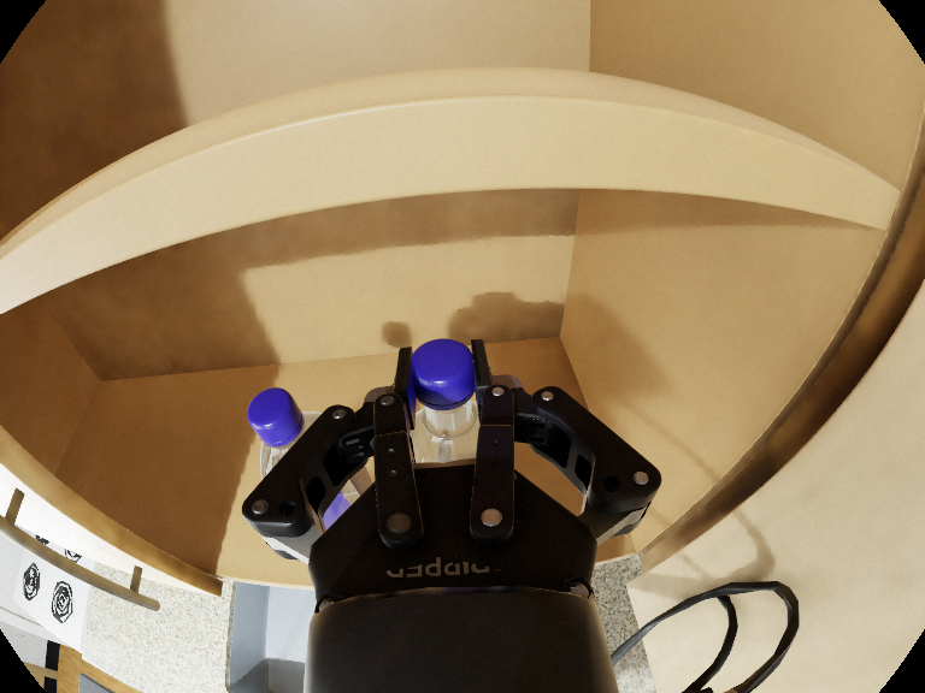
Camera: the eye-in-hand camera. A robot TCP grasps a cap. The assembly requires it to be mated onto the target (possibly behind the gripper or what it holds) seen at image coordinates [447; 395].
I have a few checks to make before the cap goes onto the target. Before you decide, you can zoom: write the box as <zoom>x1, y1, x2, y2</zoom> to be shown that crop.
<zoom>380, 330, 510, 460</zoom>
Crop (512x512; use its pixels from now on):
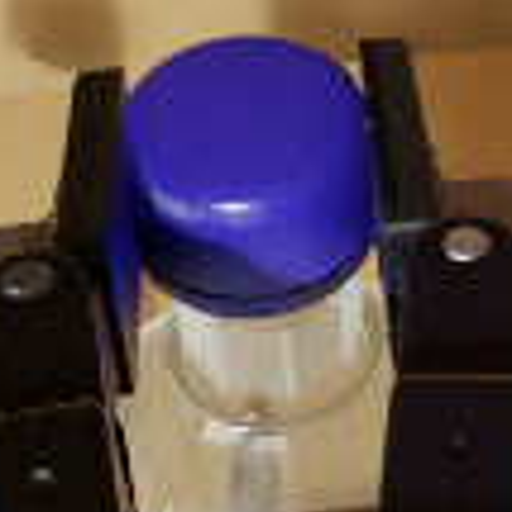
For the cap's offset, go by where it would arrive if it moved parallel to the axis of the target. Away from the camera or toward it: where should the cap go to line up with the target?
Away from it
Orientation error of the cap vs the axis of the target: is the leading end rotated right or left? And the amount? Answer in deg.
0°
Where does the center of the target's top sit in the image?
(264, 258)
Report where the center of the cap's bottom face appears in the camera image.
(255, 221)
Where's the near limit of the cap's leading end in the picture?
(267, 318)
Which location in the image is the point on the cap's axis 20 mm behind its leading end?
(240, 108)
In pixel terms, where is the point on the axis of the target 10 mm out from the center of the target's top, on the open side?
(258, 209)
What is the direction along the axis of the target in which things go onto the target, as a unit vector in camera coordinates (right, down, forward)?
[0.05, 0.72, 0.69]
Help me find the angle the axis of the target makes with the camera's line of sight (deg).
39°
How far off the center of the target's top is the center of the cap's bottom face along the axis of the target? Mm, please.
13.0 mm
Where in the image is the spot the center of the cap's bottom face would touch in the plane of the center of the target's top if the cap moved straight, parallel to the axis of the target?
(263, 285)
